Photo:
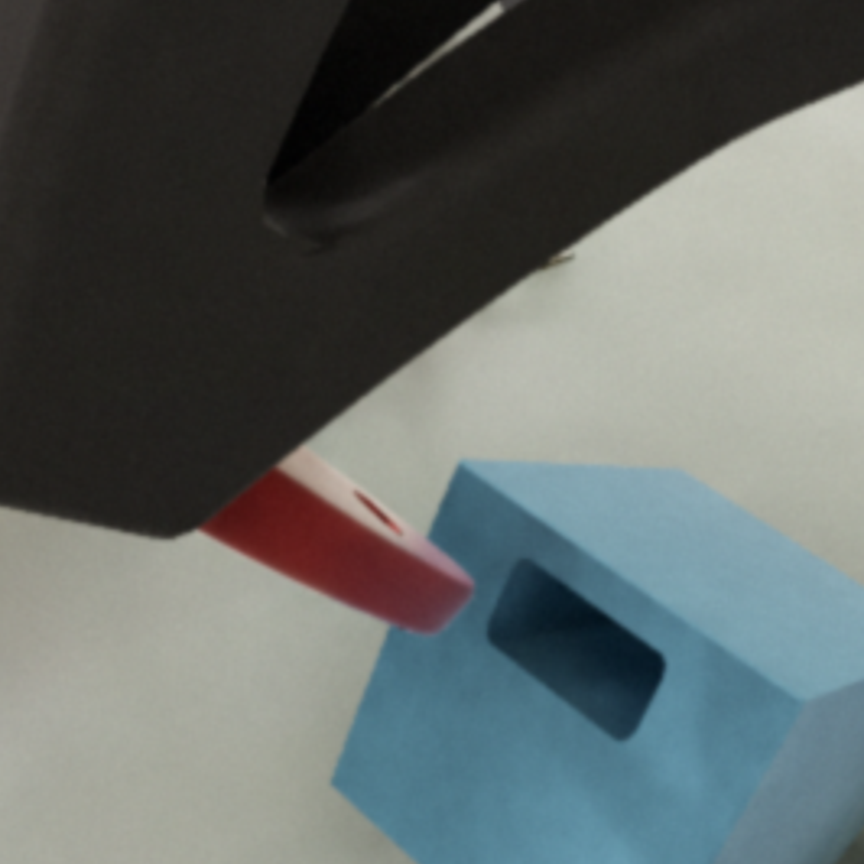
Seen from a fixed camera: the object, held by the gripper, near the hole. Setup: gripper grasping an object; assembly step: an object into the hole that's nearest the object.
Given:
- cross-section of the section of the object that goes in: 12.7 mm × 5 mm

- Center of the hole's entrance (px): [571, 648]
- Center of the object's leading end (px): [449, 601]
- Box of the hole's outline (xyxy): [481, 551, 672, 748]
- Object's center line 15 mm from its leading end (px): [347, 539]
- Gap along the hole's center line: 6 mm
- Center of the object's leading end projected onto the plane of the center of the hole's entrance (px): [496, 596]
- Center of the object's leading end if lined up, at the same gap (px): [527, 657]

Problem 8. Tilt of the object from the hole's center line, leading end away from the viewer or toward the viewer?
Away

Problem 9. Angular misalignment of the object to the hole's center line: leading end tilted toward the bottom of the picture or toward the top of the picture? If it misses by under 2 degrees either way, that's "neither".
Down

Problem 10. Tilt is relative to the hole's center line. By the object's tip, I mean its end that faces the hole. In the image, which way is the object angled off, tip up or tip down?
Tip down

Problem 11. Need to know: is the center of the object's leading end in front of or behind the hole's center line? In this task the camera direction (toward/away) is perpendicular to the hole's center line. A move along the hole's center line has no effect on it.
Behind

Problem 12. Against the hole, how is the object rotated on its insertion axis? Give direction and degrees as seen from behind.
Clockwise 7°

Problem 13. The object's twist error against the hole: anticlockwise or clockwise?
The twist error is clockwise.

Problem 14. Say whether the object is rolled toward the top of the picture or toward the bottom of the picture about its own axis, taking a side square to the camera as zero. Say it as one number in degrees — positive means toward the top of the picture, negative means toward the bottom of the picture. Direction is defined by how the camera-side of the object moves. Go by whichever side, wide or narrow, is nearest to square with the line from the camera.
-13
